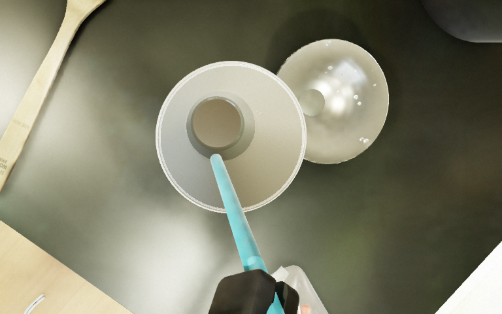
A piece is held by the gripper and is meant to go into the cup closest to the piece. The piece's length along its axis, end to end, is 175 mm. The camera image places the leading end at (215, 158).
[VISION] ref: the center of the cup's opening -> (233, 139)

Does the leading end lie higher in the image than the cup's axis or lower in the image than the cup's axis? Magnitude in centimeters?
Lower, 1.15 cm
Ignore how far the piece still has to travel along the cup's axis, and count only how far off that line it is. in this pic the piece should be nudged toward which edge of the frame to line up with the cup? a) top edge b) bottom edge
a
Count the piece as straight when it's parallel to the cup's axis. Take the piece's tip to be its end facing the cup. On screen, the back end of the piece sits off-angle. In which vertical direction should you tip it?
Up
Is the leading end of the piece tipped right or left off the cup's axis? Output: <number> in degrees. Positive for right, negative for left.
-3
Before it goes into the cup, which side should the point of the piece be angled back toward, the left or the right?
It should be angled back toward the right.
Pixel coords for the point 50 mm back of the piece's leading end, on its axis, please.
(227, 190)
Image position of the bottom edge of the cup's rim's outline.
(234, 210)
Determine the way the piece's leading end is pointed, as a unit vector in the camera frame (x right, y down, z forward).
[-0.21, -0.32, 0.92]
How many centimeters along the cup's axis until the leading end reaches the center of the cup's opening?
Unclear from nearly end-on: about 0.00 to 2.30 cm. A side view would help.
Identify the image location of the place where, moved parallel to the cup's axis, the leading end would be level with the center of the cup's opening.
(215, 157)
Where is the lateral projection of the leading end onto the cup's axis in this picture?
(233, 140)
